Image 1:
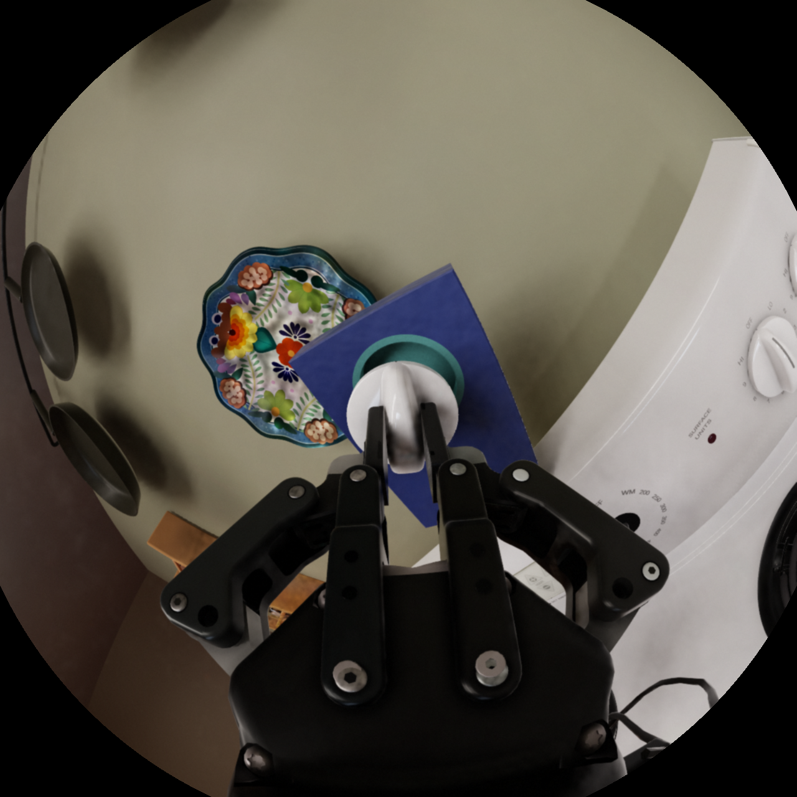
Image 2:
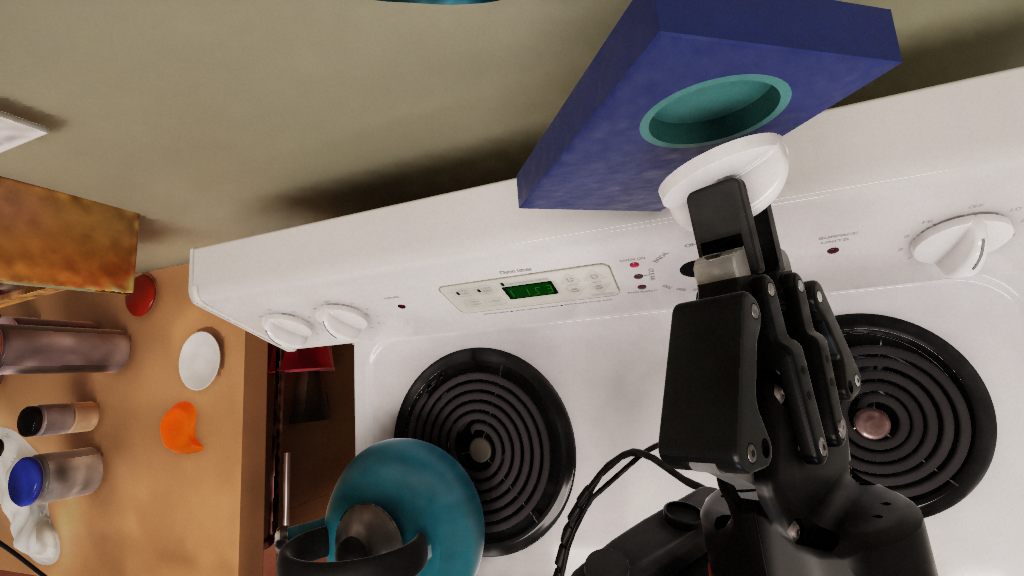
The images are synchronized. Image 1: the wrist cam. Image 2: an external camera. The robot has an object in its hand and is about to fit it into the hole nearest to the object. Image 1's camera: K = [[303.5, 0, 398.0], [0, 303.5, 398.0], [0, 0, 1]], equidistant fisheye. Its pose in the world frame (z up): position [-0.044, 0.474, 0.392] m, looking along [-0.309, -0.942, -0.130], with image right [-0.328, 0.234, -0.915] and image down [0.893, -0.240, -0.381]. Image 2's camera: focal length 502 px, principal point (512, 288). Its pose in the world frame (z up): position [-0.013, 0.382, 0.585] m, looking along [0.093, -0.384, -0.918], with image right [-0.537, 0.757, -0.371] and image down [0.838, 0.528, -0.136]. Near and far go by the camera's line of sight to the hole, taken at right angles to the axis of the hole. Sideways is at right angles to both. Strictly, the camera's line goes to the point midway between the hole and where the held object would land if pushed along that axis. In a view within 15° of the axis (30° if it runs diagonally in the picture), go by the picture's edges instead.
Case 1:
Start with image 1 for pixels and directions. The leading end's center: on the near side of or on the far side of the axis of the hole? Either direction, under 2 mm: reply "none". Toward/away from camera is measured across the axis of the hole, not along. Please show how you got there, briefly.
Image 1: leading end at (402, 413), hole at (407, 387)
Image 2: leading end at (718, 168), hole at (711, 116)
Let g be the gap along the axis, d the offset away from image 1's camera, and s the offset to the right in image 1
s ≈ -0.5 mm
In image 1 it looks 12.4 mm out along the axis: 0.51 g + 0.86 d = 12.4
In image 2 it looks 21.2 mm out along the axis: 0.9 g + 0.1 d + 0.42 s = 21.2
Solving: g = 23.8 mm, d = 0.3 mm
Answer: none
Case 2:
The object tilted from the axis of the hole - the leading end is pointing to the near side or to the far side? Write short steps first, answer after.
If it were straight, the object would be seen about 36° from end-on
It's seen about 24° from end-on
Its rear end leans 36 - 24 = 12° to the near side, so its leading end points to the far side
Answer: Far side
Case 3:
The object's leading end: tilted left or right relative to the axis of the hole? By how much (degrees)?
Left, 5°
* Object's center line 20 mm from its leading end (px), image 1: (403, 434)
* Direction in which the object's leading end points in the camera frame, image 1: [0.00, -0.37, 0.93]
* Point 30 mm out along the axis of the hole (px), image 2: (721, 183)
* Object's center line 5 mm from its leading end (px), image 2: (722, 179)
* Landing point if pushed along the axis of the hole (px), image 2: (710, 115)
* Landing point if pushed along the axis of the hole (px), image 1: (406, 387)
